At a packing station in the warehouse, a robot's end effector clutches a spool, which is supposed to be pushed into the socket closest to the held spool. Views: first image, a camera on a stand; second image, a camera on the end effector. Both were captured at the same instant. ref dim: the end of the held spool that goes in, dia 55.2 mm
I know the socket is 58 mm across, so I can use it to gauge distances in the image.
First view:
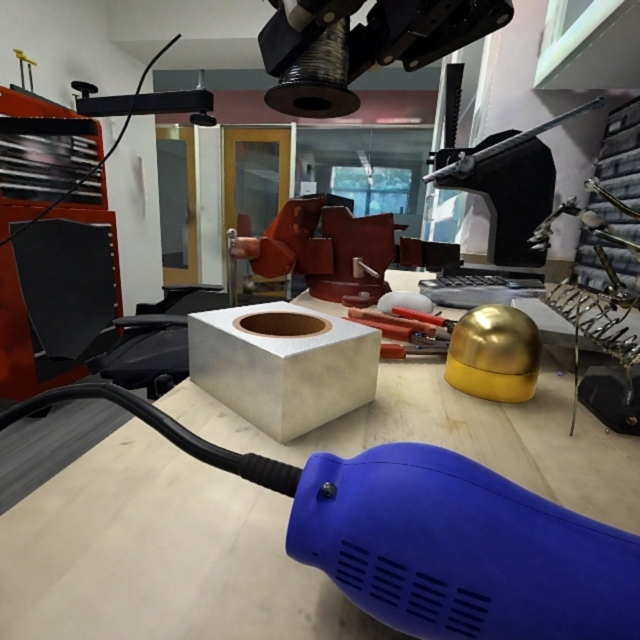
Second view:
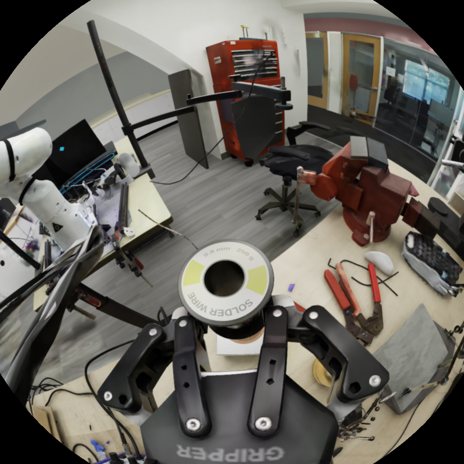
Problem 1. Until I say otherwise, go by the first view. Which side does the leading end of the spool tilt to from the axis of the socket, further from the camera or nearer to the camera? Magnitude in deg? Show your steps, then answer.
Leading end at [312, 104]
30 mm back along its center line: [314, 44]
If it were straight, that would be at [315, 43]
The difference has a component of 0.7 px further from the camera
At about 0.84 px/mm, that's 0.7 / 0.84 = 0.8 mm
Its top leans asin(0.8 / 30) = 2° that way, so its leading end points nearer to the camera
So: Nearer, 2 degrees
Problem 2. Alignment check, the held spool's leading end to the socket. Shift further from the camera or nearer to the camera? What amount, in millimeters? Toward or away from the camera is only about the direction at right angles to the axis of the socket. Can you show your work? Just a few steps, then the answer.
Leading end at [312, 104], socket at [283, 323]
Gap along the axis ≈ 132.2 mm
Pushed straight in, it lands at [301, 326]
Its miss has a component of 2.2 px nearer to the camera
Scale that way ≈ 0.41 px/mm
Offset = 2.2 / 0.41 = 5.4 mm
So: Further, 5.4 mm
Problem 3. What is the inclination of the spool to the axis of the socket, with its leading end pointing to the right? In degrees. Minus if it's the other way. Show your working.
Leading end at [312, 104]
30 mm back along its center line: [314, 44]
If it were straight, that would be at [315, 43]
The difference has a component of 0.7 px to the left
At about 1.81 px/mm, that's 0.7 / 1.81 = 0.4 mm
Its top leans asin(0.4 / 30) = 1° that way, so its leading end points to the right
So: 1
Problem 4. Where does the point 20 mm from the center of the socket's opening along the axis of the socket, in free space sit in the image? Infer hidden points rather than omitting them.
[284, 294]
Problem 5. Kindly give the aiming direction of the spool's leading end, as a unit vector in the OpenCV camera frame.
[-0.04, 0.97, 0.23]
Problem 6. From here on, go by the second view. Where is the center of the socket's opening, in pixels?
[243, 322]
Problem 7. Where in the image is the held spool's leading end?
[236, 306]
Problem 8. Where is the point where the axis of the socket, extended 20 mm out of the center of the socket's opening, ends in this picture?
[242, 319]
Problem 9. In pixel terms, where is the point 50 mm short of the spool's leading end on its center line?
[226, 281]
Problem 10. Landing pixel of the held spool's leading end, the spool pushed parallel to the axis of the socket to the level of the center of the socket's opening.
[248, 329]
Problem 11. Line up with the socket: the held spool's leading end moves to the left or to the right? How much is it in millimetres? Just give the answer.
Left, 6.0 mm
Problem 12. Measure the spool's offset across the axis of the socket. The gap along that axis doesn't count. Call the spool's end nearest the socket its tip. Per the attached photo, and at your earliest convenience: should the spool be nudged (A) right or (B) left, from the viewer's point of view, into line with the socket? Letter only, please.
B
